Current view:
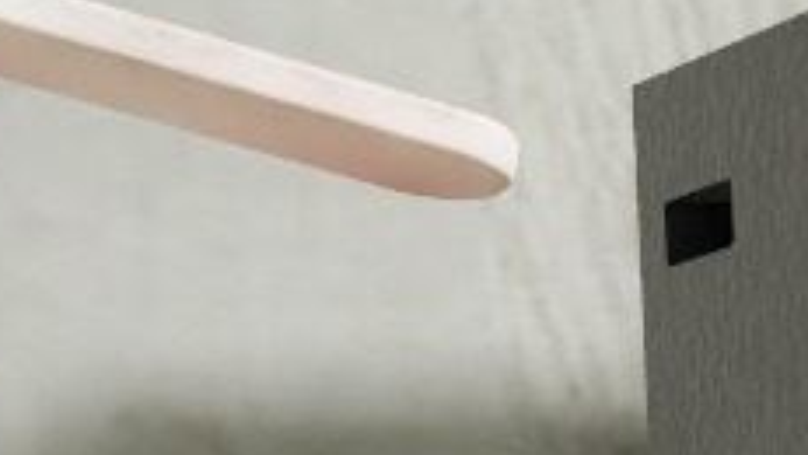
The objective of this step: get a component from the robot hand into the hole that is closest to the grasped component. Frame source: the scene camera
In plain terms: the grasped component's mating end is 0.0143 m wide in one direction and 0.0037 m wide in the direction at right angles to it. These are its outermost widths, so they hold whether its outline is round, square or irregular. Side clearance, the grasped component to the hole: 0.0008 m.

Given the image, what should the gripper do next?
Swing the component's tail end 15 degrees toward the bottom of the picture and 3 degrees to the far side, pivoting on its leading end. Turn it 5 degrees clockwise, as seen from its tail end. Move the component 4.1 mm toward the bottom of the picture and 2.9 mm to the far side. Then slide it straight in.
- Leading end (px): (506, 173)
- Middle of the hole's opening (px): (698, 223)
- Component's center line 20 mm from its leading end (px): (273, 106)
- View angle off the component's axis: 70 degrees
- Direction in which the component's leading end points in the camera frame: [0.89, 0.25, 0.38]
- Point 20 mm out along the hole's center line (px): (458, 225)
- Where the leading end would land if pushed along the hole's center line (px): (710, 172)
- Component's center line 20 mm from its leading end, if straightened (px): (260, 174)
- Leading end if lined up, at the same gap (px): (495, 225)
